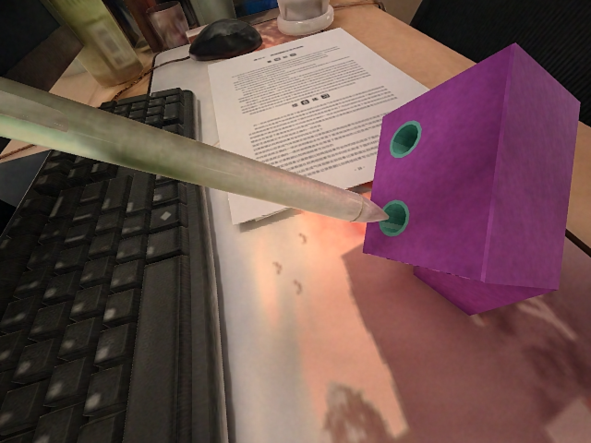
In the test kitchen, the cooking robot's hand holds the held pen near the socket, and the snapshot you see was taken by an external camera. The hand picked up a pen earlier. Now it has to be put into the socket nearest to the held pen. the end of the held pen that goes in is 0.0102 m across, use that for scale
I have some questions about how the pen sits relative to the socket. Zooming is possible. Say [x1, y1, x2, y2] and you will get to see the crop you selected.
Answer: [250, 160, 410, 320]
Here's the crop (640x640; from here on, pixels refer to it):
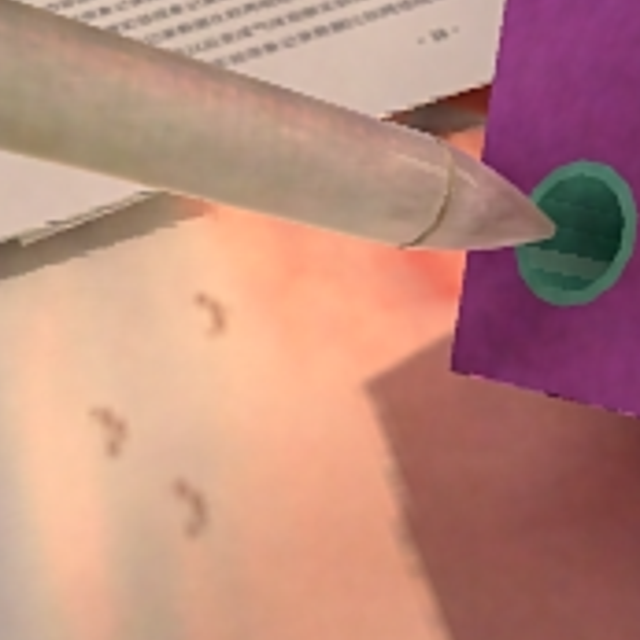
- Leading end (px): [549, 230]
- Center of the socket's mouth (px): [571, 233]
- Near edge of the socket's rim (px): [621, 244]
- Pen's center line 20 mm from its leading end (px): [388, 184]
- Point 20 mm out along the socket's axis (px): [403, 195]
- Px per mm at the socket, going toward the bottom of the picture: 10.4
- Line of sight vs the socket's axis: 44 degrees
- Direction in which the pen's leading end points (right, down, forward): [0.88, 0.19, 0.44]
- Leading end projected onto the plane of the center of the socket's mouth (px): [570, 235]
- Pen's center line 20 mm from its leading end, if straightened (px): [377, 191]

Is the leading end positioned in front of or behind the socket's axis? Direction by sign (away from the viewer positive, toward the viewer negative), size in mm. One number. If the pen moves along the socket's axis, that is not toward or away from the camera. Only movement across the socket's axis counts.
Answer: 0.1

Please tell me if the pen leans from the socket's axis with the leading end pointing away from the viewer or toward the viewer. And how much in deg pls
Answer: 4 degrees away

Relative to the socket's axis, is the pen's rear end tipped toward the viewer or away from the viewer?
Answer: Toward

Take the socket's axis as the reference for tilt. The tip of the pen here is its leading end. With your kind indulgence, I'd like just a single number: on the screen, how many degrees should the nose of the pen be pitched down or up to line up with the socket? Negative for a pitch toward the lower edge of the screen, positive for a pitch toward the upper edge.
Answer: +2°

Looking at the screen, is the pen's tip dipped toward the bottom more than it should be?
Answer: Yes
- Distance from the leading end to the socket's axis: 0.2 mm
